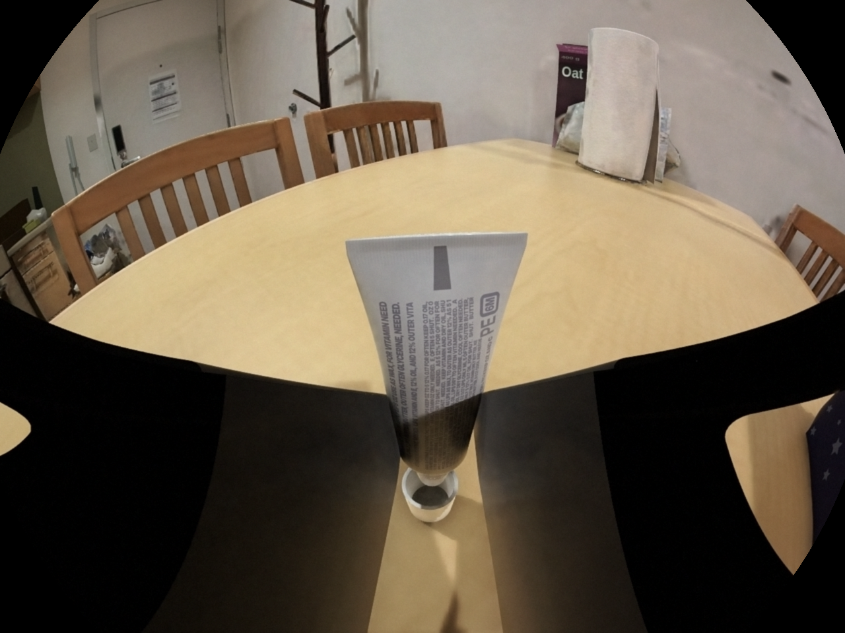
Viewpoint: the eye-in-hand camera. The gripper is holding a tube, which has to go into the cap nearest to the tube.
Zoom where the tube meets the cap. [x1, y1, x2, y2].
[360, 390, 490, 520]
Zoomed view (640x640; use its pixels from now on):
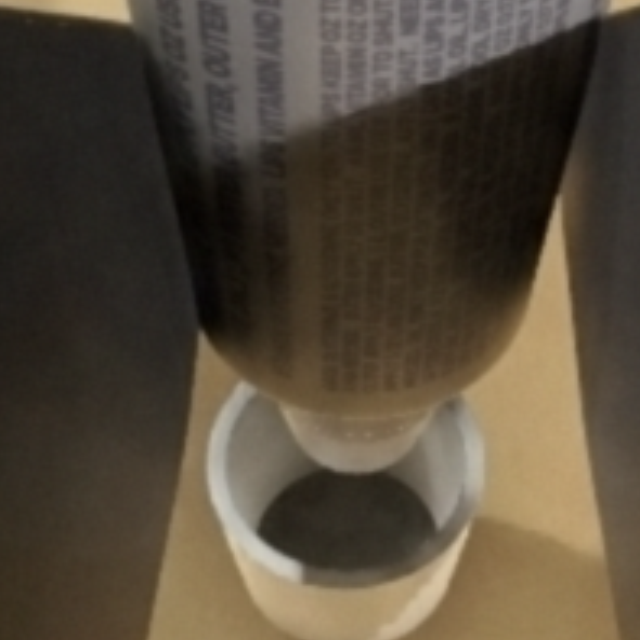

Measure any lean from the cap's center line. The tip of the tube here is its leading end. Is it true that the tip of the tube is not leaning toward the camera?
No

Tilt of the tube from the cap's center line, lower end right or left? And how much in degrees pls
1° left

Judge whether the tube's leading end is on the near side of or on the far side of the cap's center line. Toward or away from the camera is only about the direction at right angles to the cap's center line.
far side

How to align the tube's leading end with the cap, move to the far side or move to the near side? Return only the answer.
near side

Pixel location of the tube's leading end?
(355, 422)

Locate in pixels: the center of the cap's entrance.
(345, 461)

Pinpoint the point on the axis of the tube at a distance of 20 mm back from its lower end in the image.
(365, 224)

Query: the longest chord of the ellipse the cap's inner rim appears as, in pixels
238

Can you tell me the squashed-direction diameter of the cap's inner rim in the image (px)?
210

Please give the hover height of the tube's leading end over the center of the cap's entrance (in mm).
1.2

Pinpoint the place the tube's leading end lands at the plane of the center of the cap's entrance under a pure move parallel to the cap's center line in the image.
(355, 430)

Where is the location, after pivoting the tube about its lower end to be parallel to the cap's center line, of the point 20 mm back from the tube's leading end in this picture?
(360, 259)
